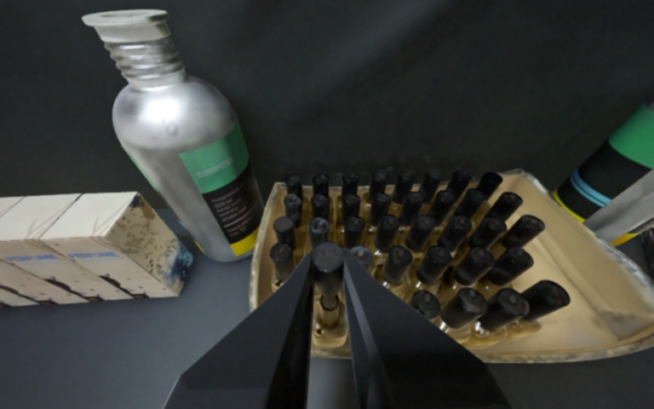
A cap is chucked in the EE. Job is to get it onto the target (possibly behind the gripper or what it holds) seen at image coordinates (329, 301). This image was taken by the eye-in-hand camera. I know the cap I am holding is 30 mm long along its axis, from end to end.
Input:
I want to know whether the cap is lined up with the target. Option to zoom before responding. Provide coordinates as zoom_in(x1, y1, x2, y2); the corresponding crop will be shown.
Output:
zoom_in(270, 240, 370, 340)
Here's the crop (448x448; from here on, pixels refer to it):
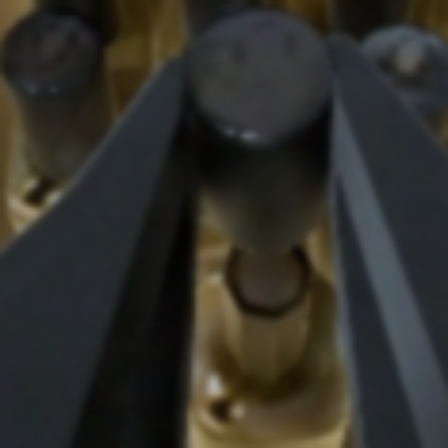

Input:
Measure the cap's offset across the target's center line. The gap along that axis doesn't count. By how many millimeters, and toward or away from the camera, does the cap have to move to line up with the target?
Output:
4.3 mm toward the camera.

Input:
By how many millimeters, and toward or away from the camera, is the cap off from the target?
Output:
4.3 mm away from the camera.

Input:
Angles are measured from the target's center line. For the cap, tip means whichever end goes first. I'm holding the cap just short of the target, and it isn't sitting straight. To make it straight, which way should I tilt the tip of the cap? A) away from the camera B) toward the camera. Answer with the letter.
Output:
B

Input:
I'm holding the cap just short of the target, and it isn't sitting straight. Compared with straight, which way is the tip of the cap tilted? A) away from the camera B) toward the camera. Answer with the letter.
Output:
A
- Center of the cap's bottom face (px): (266, 189)
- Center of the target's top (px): (268, 272)
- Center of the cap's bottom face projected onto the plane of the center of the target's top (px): (265, 239)
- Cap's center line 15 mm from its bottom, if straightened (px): (266, 130)
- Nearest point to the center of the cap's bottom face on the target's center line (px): (269, 224)
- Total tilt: 2 degrees
